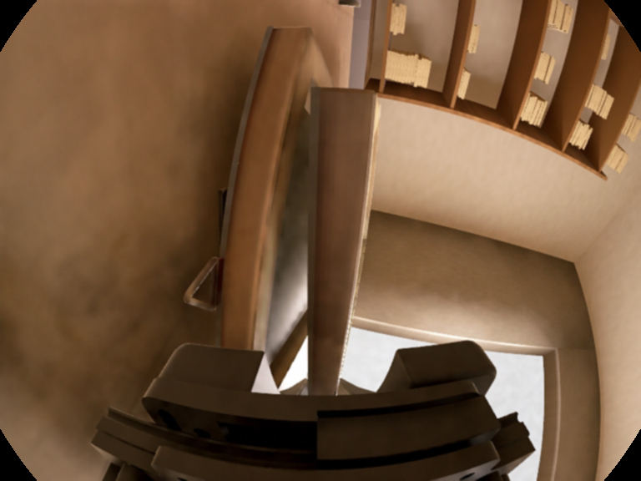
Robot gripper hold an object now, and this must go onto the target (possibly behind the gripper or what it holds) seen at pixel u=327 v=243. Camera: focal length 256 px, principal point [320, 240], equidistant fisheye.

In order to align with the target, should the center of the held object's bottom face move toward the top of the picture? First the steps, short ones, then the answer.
Leading end at [348, 227], target at [327, 243]
Gap along the axis ≈ 10.7 mm
Pushed straight on, it lands at [333, 224]
Its miss has a component of 19.8 px toward the top of the picture
Scale that way ≈ 1.42 px/mm
Offset = 19.8 / 1.42 = 13.9 mm
=> No

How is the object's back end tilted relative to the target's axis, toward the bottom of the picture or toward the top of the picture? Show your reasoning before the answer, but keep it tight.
Leading end at [348, 227]
10 mm back along its center line: [362, 229]
If it were straight, that would be at [361, 230]
The difference has a component of 1.0 px toward the top of the picture
At about 1.39 px/mm, that's 1.0 / 1.39 = 0.7 mm
Its back end leans asin(0.7 / 10) = 4° that way, so its leading end points toward the bottom of the picture
=> Up

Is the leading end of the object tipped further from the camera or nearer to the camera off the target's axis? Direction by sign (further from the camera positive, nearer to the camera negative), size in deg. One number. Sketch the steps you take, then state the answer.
If it were straight, the object would be seen about 86° from end-on
It's seen about 85° from end-on
Its back end leans 86 - 85 = 1° nearer to the camera, so its leading end points further from the camera
=> 1

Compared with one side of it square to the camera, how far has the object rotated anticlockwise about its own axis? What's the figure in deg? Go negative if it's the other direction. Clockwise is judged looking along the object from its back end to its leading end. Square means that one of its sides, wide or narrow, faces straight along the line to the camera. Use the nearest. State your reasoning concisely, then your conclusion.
Across its leading end, its midline runs from [339, 312] to [358, 101]
Square to the camera, that would run from [331, 338] to [362, 115]
So it's rolled about 27° anticlockwise
=> 27

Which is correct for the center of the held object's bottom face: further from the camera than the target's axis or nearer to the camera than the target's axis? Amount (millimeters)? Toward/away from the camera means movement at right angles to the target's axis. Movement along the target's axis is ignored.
Hard to tell from this view: probably between 5.0 mm further and 25.0 mm further. A closer look or another angle would help.

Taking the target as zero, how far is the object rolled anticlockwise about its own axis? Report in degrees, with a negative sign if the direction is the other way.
21

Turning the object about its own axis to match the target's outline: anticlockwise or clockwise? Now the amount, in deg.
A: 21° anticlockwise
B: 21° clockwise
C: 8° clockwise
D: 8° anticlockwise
B
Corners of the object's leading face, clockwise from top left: [310, 87], [367, 103], [354, 249], [308, 424]
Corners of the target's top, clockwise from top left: [310, 22], [359, 156], [331, 295], [247, 455]
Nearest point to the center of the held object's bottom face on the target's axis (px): [342, 246]
